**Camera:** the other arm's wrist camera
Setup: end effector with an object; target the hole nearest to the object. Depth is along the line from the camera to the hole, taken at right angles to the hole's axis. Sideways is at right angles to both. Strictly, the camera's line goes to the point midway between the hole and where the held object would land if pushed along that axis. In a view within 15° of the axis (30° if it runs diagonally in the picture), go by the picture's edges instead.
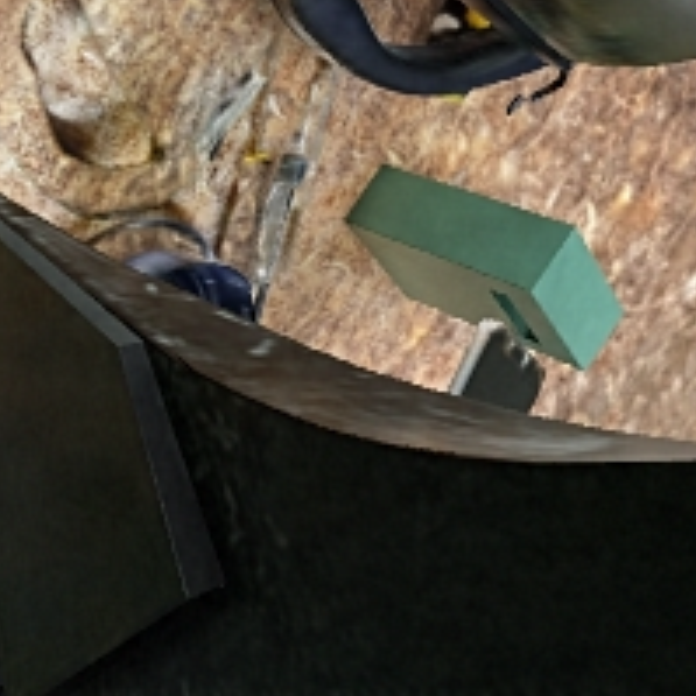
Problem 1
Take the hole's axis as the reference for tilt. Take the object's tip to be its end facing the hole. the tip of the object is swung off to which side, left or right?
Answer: left
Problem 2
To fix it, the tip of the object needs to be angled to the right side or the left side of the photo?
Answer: It needs to be angled to the right side.
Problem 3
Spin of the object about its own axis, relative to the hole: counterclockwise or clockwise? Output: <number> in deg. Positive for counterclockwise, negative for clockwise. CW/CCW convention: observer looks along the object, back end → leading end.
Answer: 6
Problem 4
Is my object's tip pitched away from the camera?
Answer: Yes.
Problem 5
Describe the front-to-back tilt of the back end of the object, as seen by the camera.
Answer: Leaning toward the camera
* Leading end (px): (516, 343)
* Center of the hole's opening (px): (515, 317)
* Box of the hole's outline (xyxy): [490, 290, 539, 344]
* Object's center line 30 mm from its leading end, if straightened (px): (485, 389)
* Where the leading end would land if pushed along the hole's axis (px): (535, 314)
